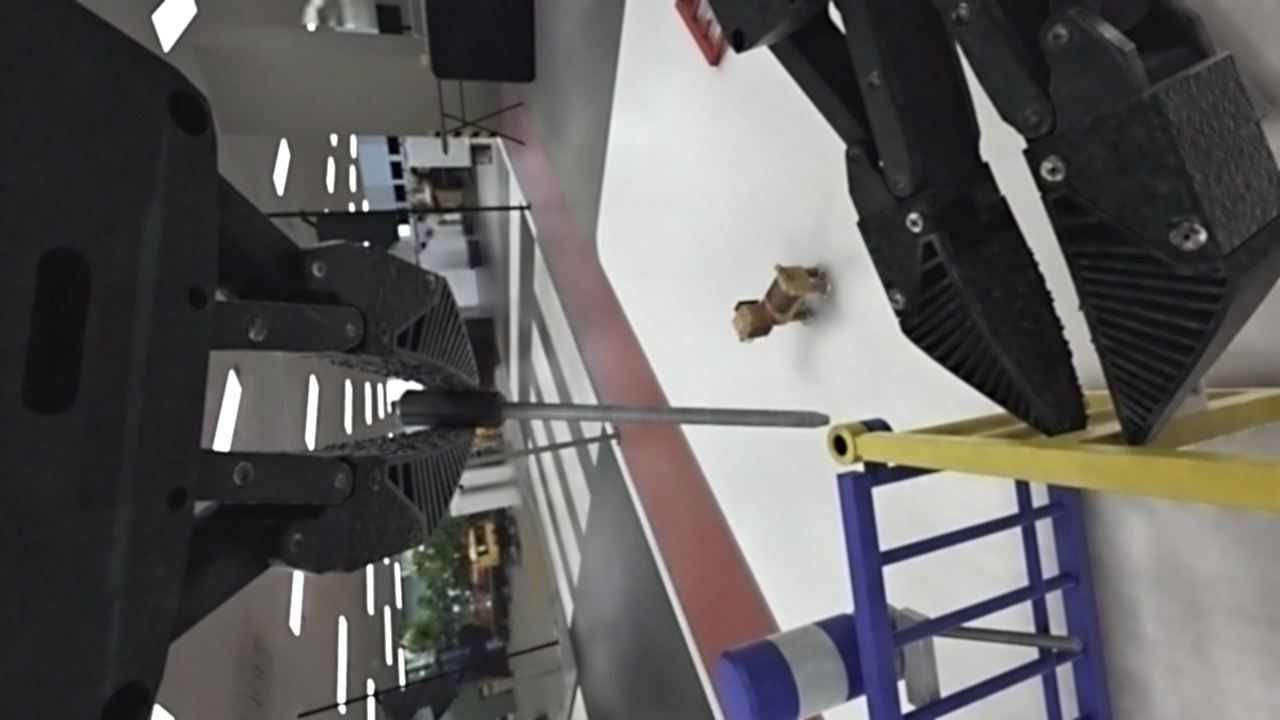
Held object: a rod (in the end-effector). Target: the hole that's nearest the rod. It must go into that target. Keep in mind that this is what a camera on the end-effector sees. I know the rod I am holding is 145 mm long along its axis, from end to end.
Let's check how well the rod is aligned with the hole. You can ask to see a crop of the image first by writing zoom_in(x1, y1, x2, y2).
zoom_in(730, 320, 880, 470)
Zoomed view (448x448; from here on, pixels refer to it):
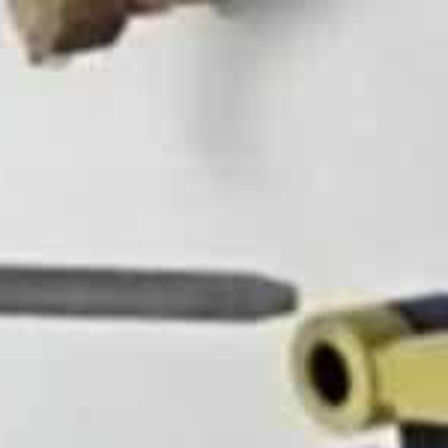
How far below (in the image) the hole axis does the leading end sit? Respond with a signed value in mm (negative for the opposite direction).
-9
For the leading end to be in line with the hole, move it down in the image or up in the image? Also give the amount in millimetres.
9 mm down
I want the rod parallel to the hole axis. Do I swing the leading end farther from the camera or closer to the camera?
Farther
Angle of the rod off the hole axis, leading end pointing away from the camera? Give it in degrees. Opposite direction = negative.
-20
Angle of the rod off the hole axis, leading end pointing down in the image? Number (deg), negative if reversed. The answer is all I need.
13
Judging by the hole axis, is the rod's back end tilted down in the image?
No
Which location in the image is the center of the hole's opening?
[328, 374]
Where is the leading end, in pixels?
[295, 299]
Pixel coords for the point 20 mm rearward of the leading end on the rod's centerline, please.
[115, 293]
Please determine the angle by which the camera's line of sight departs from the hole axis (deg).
53
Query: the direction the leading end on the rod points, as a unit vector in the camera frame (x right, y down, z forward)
[1.00, 0.03, -0.04]
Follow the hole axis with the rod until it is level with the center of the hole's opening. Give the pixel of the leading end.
[318, 294]
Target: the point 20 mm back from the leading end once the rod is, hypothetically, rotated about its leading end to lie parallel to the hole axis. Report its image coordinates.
[143, 326]
